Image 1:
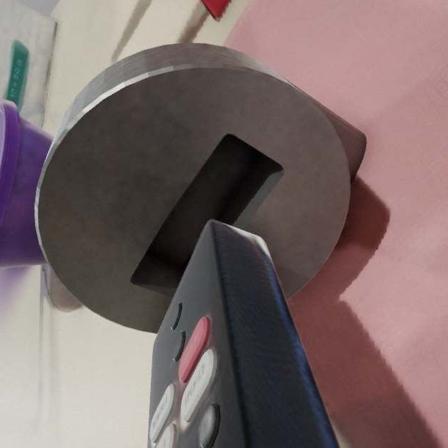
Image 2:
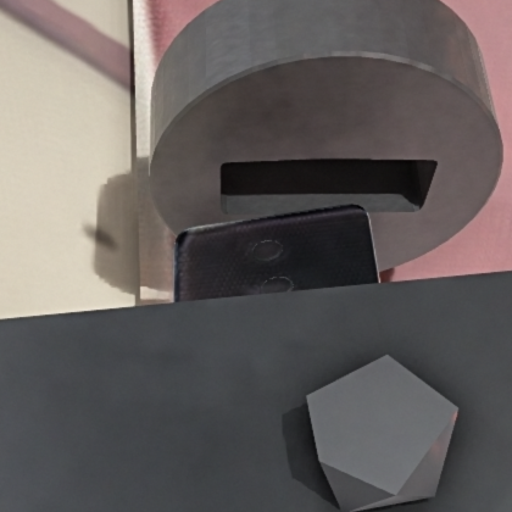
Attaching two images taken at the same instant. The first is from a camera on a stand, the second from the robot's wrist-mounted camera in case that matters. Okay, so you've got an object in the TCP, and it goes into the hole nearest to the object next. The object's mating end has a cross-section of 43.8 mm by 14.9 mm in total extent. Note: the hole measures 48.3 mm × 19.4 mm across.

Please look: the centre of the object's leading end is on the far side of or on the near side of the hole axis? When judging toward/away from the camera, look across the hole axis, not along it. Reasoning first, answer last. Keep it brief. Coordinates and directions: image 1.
Image 1: leading end at [204, 290], hole at [203, 227]
Image 2: leading end at [273, 234], hole at [326, 187]
Let g be the gap along the axis, d the offset away from image 1's camera, and s the offset to the right in image 1
s ≈ -3.8 mm
In image 1 it looks 15.5 mm out along the axis: 0.57 g + 0.82 d + 0.03 s = 15.5
In image 2 it looks -13.1 mm across the axis (right is positive): -0.82 d + 0.57 s = -13.1
Solving: g = 8.2 mm, d = 13.3 mm
Answer: Far side
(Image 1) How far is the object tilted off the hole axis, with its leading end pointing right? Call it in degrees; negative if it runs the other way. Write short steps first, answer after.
Leading end at [204, 290]
30 mm back along its center line: [214, 389]
If it were straight, that would be at [228, 393]
The difference has a component of 12.4 px left
At about 5.19 px/mm, that's 12.4 / 5.19 = 2.4 mm
Its back end leans asin(2.4 / 30) = 5° that way, so its leading end points right
Answer: +5
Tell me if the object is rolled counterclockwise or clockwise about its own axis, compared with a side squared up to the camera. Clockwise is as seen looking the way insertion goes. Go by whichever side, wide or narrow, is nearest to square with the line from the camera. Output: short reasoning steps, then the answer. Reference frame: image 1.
Across its leading end, its midline runs from [177, 283] to [229, 296]
Square to the camera, that would run from [176, 293] to [231, 286]
So it's rolled about 25° clockwise
Answer: Clockwise
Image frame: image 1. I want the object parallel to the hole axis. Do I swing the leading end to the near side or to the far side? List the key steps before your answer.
If it were straight, the object would be seen about 43° from end-on
It's seen about 39° from end-on
Its back end leans 43 - 39 = 4° to the near side, so its leading end points to the far side
Answer: Near side
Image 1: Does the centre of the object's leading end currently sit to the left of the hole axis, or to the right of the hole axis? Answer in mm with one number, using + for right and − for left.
-3.8
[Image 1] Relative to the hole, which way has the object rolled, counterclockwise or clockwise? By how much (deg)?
11 deg counterclockwise
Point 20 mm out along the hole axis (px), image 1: [218, 278]
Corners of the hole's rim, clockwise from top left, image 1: [224, 129], [289, 167], [187, 302], [125, 281]
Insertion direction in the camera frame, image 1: [-0.19, -0.53, 0.82]
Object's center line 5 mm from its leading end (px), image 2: [274, 251]
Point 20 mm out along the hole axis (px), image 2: [334, 260]
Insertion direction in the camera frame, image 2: [-0.06, -0.87, 0.49]
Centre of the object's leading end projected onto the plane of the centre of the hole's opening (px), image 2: [271, 205]
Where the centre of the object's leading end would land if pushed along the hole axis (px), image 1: [199, 269]
